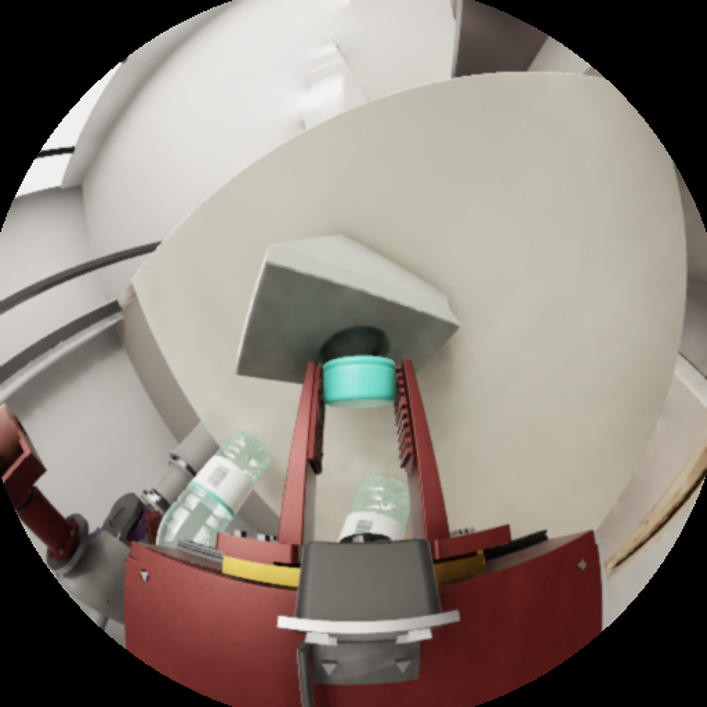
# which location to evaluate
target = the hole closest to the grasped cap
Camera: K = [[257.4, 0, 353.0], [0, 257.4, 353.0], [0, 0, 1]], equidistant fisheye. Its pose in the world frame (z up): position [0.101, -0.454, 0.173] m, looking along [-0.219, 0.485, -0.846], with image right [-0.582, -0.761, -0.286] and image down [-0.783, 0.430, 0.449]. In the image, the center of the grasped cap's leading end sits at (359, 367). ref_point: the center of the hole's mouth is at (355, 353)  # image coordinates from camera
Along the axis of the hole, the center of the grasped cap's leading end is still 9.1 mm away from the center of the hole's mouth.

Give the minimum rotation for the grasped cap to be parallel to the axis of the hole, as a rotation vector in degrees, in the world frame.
[18, 11, 14]

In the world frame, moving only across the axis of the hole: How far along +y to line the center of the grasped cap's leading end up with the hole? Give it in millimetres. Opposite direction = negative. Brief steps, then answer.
Move right ≈ 0.0 mm, along [-0.33, -0.86, -0.40]
Move farther from the camera ≈ 0.5 mm, along [-0.77, 0.49, -0.42]
y: 0.0 × -0.86 + 0.5 × 0.49 = 0.2 mm
Final answer: 0.2

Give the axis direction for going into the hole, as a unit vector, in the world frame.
[0.55, 0.17, -0.82]

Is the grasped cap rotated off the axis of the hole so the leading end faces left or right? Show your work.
Leading end at (359, 367)
10 mm back along its center line: (359, 388)
If it were straight, that would be at (364, 384)
The difference has a component of 5.5 px left
At about 2.25 px/mm, that's 5.5 / 2.25 = 2.4 mm
Its tail end leans asin(2.4 / 10) = 14° that way, so its leading end points right
Final answer: right

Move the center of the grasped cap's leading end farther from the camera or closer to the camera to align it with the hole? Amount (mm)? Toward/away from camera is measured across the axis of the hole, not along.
0.5 mm farther

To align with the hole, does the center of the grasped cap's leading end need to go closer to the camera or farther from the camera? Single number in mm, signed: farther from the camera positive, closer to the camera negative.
0.5

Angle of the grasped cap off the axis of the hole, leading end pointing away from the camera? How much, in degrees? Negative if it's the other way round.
-21

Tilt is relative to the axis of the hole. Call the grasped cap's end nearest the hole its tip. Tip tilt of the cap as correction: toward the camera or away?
As correction, the tip should be tilted 21° away from the camera.
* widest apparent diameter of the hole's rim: 73 px
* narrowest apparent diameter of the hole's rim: 47 px
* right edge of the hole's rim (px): (389, 342)
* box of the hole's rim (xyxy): [318, 325, 389, 376]
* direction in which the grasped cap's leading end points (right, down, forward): [-0.03, -0.95, 0.32]
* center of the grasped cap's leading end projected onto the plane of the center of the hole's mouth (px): (354, 352)
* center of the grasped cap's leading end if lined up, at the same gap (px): (359, 367)
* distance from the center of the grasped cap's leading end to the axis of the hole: 0.5 mm
